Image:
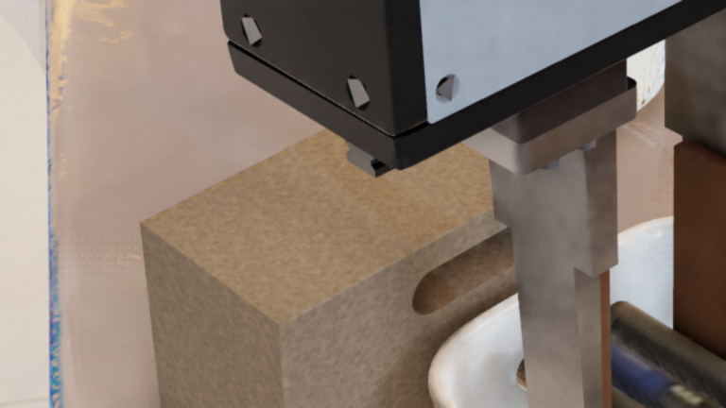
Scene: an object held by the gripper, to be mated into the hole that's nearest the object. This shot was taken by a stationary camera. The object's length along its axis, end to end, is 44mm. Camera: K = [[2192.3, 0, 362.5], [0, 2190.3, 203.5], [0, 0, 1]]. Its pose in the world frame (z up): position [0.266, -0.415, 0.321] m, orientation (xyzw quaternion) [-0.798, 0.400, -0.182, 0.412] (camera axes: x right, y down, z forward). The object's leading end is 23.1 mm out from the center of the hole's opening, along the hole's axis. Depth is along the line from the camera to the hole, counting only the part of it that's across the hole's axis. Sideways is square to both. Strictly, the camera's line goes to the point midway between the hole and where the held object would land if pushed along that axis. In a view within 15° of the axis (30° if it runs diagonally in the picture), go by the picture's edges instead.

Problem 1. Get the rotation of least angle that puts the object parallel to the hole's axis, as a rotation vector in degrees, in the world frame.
[4, -1, 2]
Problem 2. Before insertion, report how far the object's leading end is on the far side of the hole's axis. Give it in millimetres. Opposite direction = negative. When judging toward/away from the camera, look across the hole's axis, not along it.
+10.3
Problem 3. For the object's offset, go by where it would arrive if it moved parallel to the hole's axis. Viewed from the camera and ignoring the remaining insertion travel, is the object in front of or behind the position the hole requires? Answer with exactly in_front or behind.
behind
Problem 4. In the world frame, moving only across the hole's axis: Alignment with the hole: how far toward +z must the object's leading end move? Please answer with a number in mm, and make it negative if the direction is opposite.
+8.8
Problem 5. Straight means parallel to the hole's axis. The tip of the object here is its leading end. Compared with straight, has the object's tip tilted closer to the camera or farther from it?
Farther from the camera.
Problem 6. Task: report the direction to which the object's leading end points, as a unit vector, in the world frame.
[0.23, 0.97, -0.07]
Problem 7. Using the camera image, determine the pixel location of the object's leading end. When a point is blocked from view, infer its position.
(573, 342)
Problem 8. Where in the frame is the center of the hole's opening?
(473, 267)
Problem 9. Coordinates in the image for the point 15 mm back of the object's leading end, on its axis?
(626, 376)
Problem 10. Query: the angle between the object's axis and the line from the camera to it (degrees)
53
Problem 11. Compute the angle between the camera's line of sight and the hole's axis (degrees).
55
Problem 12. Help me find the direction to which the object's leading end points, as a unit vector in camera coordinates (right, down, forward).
[-0.62, -0.39, 0.68]
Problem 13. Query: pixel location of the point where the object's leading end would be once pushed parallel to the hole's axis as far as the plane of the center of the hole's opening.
(493, 290)
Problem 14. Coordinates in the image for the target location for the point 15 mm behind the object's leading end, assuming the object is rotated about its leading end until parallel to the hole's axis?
(628, 378)
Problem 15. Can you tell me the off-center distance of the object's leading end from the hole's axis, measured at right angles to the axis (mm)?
10.4
